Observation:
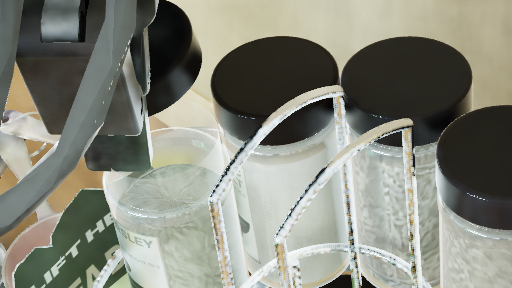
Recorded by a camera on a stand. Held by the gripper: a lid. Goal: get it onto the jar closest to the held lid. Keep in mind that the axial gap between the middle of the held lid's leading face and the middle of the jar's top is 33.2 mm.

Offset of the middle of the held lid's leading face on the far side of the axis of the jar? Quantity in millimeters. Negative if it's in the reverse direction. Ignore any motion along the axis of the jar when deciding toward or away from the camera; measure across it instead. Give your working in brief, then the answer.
Leading end at [137, 70], jar at [165, 168]
Gap along the axis ≈ 33.2 mm
Pushed straight on, it lands at [153, 144]
Its miss has a component of 25.8 px away from the camera
Scale that way ≈ 1.96 px/mm
Offset = 25.8 / 1.96 = 13.2 mm
Answer: 13.2
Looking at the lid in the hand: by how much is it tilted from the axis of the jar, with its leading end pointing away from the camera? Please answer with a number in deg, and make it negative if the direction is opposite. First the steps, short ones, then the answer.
If it were straight, the lid would be seen about 52° from end-on
It's seen about 47° from end-on
Its rear end leans 52 - 47 = 5° toward the camera, so its leading end points away from the camera
Answer: 5
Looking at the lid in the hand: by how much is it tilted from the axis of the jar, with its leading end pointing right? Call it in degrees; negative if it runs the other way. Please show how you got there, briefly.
Leading end at [137, 70]
10 mm back along its center line: [127, 49]
If it were straight, that would be at [131, 46]
The difference has a component of 4.6 px left
At about 3.11 px/mm, that's 4.6 / 3.11 = 1.5 mm
Its rear end leans asin(1.5 / 10) = 9° that way, so its leading end points right
Answer: 9
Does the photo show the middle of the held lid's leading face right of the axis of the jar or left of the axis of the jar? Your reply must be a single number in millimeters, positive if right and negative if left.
-2.2
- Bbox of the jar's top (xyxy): [102, 125, 230, 215]
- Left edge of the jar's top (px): [102, 182]
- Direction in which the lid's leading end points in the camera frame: [0.24, 0.63, 0.74]
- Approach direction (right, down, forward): [0.11, 0.73, 0.67]
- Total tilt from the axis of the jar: 10°
